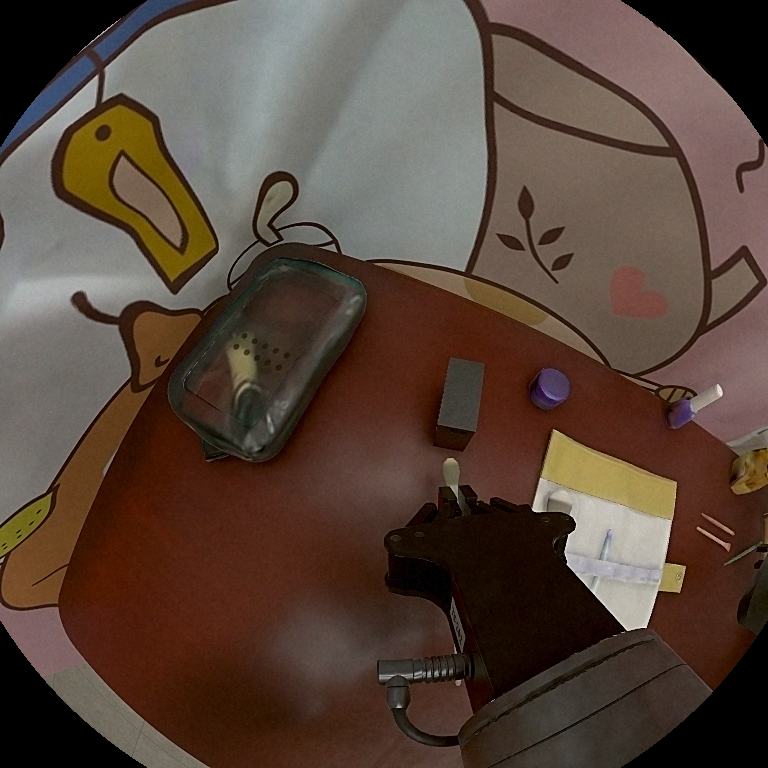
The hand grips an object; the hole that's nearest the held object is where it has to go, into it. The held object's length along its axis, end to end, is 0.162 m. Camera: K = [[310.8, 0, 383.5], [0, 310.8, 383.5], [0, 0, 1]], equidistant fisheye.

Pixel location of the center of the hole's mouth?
(458, 431)
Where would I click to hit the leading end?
(450, 458)
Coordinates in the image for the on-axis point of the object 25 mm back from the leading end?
(453, 496)
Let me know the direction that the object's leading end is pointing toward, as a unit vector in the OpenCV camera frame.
[-0.03, -0.92, 0.39]
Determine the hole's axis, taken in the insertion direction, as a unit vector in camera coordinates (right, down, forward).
[0.25, -0.88, 0.40]
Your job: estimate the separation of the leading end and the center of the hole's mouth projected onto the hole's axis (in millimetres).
20
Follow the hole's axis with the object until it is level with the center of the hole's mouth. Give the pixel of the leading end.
(455, 429)
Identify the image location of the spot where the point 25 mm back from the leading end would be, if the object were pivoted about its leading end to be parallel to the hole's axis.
(442, 495)
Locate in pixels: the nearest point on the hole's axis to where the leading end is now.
(452, 460)
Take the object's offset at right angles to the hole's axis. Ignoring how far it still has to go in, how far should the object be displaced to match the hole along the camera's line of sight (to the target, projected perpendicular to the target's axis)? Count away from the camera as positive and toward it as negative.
+4 mm
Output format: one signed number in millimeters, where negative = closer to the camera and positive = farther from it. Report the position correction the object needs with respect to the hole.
4
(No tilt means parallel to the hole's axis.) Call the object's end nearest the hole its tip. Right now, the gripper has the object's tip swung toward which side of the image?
Left
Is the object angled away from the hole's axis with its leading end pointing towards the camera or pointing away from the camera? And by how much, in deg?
4° towards
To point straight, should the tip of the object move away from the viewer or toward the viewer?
away
